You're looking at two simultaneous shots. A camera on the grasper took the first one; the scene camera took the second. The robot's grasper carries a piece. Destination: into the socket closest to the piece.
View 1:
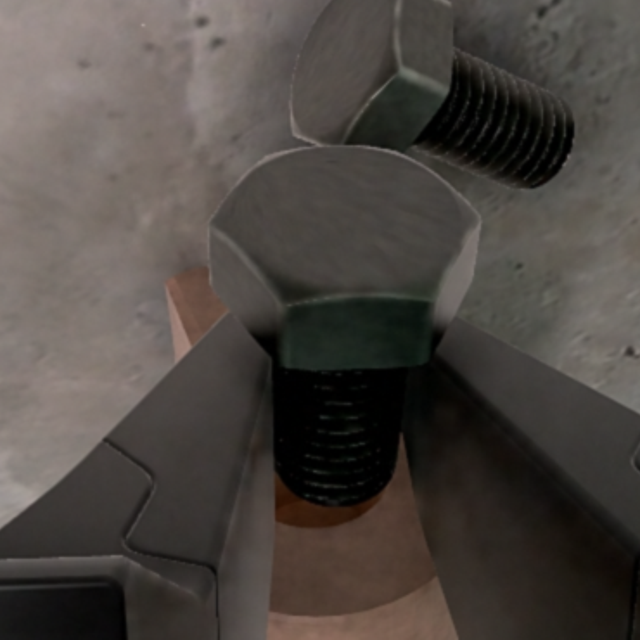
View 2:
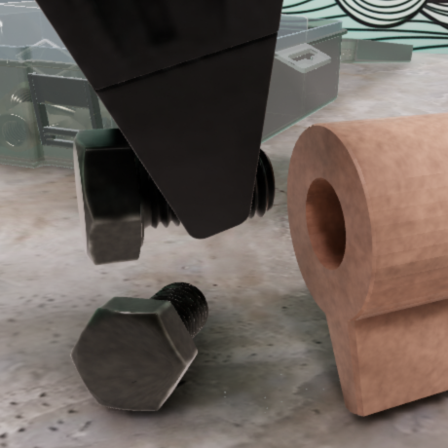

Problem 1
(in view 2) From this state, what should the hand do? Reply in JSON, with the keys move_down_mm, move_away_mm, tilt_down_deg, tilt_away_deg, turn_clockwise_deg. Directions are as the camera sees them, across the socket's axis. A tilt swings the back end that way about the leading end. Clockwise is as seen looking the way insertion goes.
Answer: {"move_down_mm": 10.1, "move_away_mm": 2.2, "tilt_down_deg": 2, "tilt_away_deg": -2, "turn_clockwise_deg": 0}
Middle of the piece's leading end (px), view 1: (333, 459)
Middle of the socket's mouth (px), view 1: (312, 459)
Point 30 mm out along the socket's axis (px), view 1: (303, 270)
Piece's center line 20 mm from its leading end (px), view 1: (341, 323)
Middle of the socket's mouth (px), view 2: (324, 224)
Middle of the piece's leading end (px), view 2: (265, 181)
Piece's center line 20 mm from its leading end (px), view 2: (161, 190)
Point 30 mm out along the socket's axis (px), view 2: (180, 247)
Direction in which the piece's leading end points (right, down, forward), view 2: [0.90, -0.10, 0.43]
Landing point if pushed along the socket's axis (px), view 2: (322, 174)
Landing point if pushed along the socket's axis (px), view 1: (335, 530)
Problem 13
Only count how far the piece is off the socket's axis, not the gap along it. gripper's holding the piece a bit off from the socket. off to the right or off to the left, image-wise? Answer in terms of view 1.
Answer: to the right
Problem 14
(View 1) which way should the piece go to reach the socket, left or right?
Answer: left
